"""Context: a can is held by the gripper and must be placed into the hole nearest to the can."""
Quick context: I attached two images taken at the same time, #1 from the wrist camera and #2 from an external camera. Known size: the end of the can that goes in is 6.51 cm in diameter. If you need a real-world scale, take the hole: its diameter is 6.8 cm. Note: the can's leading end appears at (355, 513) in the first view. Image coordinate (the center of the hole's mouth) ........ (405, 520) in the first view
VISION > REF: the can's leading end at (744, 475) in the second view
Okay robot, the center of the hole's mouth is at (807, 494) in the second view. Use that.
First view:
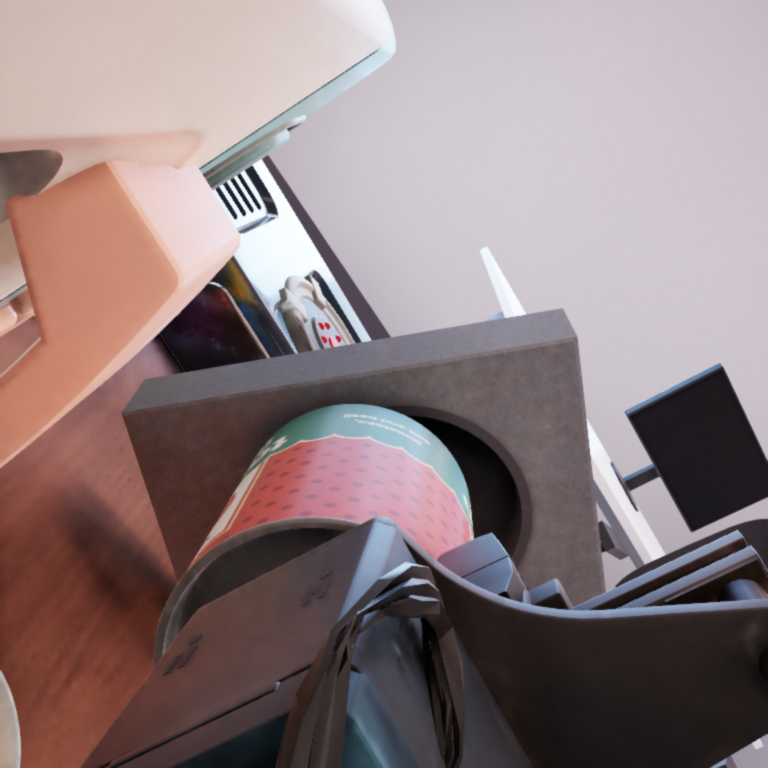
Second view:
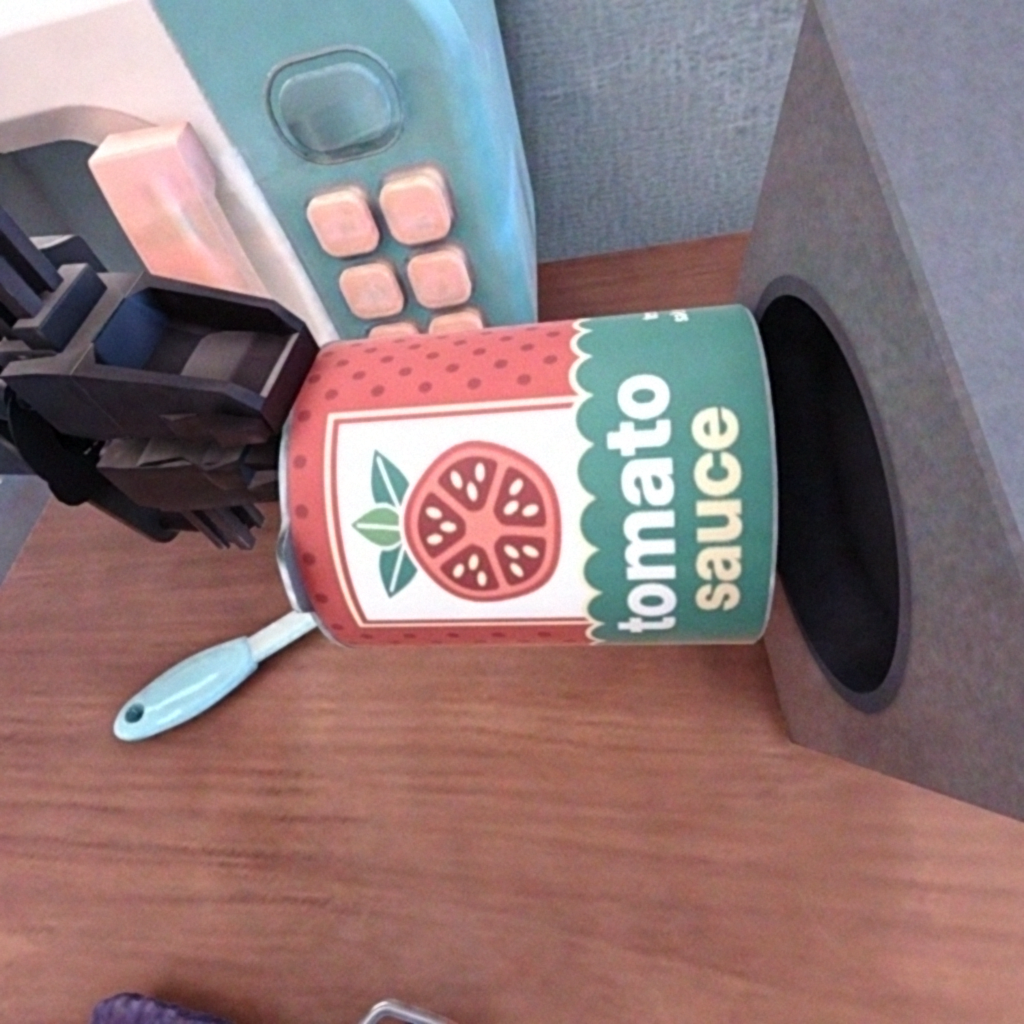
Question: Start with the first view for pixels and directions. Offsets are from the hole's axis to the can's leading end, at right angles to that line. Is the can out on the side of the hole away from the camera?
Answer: No

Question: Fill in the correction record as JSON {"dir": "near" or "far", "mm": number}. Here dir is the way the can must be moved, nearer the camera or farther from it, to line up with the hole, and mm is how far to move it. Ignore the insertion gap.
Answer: {"dir": "far", "mm": 6}

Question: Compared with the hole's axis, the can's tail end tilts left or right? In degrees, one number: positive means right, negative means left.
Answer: -2

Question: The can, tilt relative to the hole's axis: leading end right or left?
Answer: Right

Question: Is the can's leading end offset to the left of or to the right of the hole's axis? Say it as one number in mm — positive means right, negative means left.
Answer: -14

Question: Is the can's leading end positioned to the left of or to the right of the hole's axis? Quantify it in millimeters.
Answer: Left, 14 mm

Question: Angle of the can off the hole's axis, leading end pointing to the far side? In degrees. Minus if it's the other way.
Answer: 8

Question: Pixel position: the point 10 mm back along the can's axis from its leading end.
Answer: (352, 527)

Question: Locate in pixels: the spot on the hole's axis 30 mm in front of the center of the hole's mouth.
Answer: (404, 581)

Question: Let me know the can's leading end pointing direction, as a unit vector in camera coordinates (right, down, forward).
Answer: [0.06, -0.25, 0.97]

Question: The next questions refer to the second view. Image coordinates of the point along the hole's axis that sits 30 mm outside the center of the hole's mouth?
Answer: (635, 526)

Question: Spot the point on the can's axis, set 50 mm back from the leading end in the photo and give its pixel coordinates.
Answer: (496, 488)

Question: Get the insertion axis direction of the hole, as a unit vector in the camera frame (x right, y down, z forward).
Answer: [0.97, -0.19, -0.13]

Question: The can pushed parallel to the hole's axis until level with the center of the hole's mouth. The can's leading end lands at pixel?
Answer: (779, 468)

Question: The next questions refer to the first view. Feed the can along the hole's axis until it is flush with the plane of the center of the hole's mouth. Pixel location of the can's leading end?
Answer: (356, 501)

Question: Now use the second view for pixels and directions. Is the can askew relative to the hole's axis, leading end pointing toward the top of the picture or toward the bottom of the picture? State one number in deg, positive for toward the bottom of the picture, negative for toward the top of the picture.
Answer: 8

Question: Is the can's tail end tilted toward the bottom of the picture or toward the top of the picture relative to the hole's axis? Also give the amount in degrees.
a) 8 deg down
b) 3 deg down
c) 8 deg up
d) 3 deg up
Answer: c

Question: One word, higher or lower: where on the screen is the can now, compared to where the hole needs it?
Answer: higher
